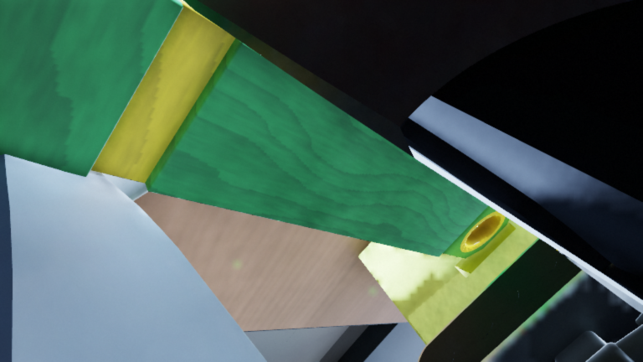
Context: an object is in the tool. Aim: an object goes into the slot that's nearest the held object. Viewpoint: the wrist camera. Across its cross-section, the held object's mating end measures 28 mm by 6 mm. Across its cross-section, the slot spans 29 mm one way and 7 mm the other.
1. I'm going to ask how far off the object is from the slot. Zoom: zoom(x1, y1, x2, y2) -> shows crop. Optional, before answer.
zoom(350, 90, 560, 300)
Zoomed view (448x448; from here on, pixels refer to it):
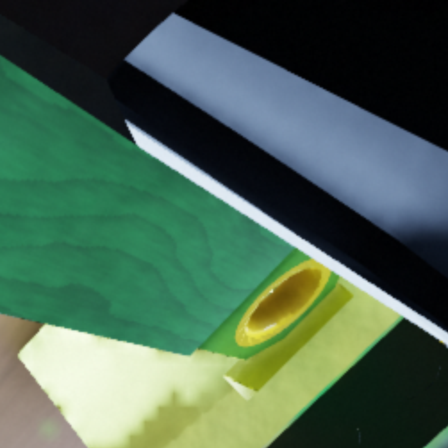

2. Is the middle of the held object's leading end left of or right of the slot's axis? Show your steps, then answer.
Leading end at (297, 302), slot at (286, 337)
Gap along the axis ≈ 3.4 mm
Pushed straight in, it lands at (303, 306)
Its miss has a component of 21.1 px right
Scale that way ≈ 5.27 px/mm
Offset = 21.1 / 5.27 = 4.0 mm
Final answer: Right

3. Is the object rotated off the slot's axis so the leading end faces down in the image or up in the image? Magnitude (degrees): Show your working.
Leading end at (297, 302)
50 mm back along its center line: (185, 255)
If it were straight, that would be at (197, 229)
The difference has a component of 23.0 px down in the image
At about 6.24 px/mm, that's 23.0 / 6.24 = 3.7 mm
Its back end leans asin(3.7 / 50) = 4° that way, so its leading end points up in the image
Final answer: Up, 4 degrees

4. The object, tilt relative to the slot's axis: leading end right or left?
Right

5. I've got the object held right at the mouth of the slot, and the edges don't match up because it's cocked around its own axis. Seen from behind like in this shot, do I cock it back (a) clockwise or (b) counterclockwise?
b

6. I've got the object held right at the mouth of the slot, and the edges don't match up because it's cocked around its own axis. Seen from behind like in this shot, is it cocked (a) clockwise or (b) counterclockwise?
a

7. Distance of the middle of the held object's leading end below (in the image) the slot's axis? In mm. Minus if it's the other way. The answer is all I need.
-5.5

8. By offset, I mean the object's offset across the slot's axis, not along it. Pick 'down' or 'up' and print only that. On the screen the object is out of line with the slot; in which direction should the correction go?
down

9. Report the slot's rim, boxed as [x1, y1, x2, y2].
[223, 272, 354, 401]

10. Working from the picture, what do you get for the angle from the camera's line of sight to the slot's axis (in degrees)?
20 degrees

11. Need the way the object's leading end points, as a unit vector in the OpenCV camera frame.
[0.64, 0.23, 0.73]

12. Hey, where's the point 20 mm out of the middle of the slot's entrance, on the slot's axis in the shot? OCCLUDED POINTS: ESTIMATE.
(251, 315)
